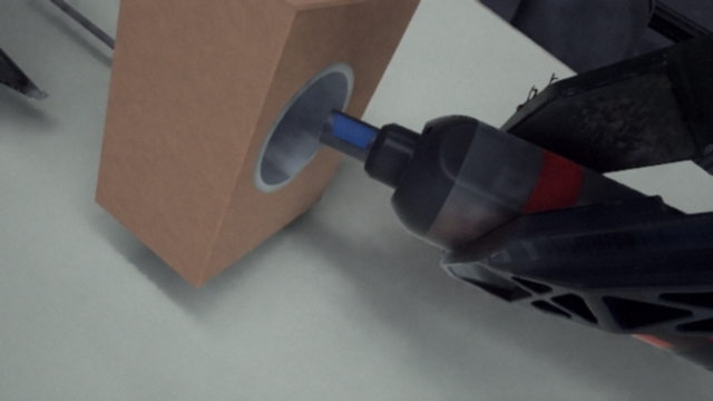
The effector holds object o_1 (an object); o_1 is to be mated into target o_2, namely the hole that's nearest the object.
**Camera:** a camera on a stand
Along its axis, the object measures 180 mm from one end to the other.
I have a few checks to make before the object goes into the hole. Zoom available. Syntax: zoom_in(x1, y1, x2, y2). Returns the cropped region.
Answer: zoom_in(170, 30, 520, 380)
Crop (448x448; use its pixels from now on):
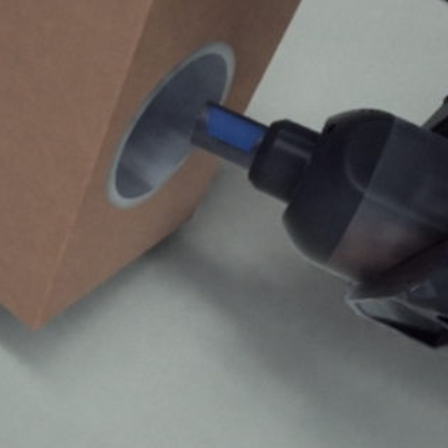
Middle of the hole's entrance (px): [174, 129]
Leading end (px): [199, 122]
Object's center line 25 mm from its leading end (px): [306, 170]
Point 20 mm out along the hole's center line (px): [248, 184]
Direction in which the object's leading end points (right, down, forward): [-0.91, -0.42, 0.06]
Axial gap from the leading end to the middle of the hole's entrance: 3 mm
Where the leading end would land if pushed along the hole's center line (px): [188, 114]
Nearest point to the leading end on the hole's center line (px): [184, 137]
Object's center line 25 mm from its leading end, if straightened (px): [292, 190]
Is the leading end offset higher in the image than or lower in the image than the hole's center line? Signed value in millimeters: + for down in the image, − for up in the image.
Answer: -4
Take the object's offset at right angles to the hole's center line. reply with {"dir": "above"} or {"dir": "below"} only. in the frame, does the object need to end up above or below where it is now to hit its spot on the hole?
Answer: {"dir": "below"}
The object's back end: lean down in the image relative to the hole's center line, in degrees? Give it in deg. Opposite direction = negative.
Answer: -12
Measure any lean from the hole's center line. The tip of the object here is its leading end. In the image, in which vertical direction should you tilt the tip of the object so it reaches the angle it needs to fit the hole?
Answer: Up
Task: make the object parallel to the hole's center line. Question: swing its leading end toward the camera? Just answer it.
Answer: No
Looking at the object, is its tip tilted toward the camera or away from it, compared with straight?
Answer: toward
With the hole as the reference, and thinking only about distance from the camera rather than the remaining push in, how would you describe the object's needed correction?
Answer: Closer to the camera
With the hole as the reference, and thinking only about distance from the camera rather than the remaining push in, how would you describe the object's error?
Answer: Further from the camera than the target
